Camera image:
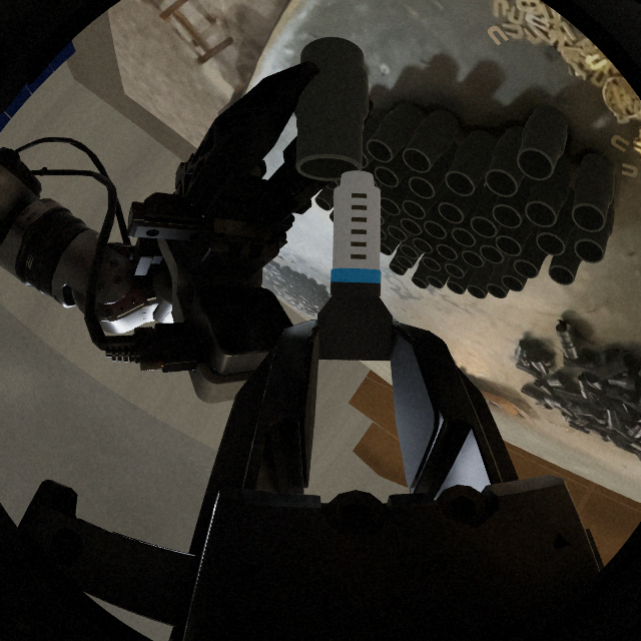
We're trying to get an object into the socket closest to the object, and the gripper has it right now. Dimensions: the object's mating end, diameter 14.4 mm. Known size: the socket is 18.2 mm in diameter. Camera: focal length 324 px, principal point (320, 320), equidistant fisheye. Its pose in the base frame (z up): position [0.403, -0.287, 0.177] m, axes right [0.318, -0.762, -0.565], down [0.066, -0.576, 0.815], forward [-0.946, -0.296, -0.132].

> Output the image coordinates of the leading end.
(357, 175)
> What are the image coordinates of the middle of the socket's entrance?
(328, 170)
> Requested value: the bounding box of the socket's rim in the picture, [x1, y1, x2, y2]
[299, 158, 357, 180]
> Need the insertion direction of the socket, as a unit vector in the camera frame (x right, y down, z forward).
[0.03, -1.00, -0.06]
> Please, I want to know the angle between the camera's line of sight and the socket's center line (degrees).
67°
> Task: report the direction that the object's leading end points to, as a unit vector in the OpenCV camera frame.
[0.02, -0.99, -0.12]
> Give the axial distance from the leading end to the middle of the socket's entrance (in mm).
1.8 mm
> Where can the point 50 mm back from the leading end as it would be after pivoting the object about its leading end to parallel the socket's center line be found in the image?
(353, 335)
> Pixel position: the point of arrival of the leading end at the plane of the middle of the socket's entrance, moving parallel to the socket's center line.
(357, 170)
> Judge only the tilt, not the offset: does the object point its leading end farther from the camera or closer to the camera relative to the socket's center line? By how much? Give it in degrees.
Closer, 4°
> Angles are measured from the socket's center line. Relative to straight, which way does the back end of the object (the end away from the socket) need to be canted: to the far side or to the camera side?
Camera side
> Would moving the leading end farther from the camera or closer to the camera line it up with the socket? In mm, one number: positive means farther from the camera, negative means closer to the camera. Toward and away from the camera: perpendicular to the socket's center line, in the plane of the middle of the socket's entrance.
0.2
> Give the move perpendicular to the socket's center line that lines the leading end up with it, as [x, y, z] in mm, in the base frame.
[-3.6, 6.9, 4.7]
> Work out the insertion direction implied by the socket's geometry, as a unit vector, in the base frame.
[0.00, 0.57, -0.82]
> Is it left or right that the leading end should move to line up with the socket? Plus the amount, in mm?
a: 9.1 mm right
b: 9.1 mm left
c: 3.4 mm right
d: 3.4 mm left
b
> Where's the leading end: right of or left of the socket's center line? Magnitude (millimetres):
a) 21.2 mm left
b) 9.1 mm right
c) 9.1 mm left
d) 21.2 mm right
b
